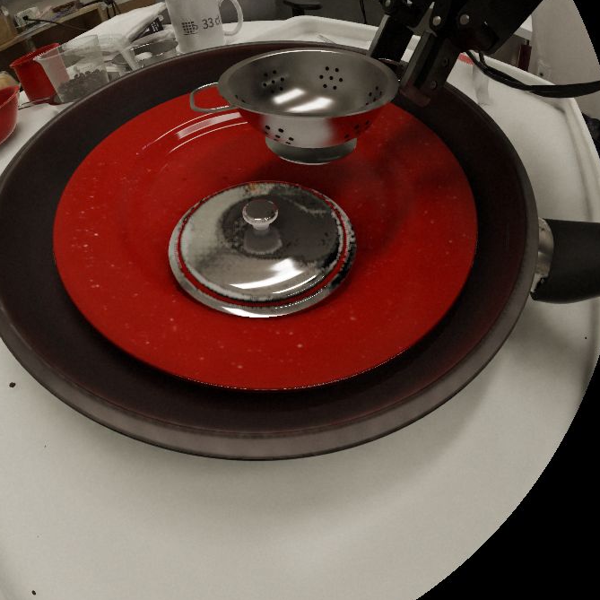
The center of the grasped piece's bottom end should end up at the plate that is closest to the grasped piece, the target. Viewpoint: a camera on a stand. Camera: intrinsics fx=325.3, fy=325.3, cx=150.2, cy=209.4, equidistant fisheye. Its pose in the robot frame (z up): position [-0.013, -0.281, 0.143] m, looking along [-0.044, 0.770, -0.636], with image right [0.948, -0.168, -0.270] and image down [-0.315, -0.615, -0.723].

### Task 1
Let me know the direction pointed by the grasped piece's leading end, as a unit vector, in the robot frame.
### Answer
[0.03, -0.02, -1.00]
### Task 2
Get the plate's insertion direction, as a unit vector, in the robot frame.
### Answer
[0.00, 0.00, -1.00]
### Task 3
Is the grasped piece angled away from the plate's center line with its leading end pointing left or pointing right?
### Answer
right
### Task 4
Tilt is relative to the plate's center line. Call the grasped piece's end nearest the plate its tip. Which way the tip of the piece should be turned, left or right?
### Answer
It should be turned to the left.
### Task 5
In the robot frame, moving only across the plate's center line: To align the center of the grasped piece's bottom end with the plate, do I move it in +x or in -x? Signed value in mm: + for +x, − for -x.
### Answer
-33.0
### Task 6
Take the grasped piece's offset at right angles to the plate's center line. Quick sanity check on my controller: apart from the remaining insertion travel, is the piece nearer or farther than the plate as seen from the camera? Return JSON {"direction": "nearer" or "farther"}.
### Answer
{"direction": "farther"}
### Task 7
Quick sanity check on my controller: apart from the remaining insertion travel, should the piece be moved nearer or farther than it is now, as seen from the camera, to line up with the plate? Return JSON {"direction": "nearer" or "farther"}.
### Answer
{"direction": "nearer"}
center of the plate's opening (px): [262, 160]
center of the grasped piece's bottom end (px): [311, 137]
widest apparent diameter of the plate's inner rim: 412 px
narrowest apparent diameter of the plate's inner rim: 296 px
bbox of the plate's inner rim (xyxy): [59, 80, 471, 379]
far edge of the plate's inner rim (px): [266, 80]
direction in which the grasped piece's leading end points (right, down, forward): [0.30, 0.72, 0.62]
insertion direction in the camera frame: [0.27, 0.72, 0.64]
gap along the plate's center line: 6.7 mm
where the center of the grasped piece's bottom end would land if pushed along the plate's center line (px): [310, 146]
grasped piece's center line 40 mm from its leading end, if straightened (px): [309, 74]
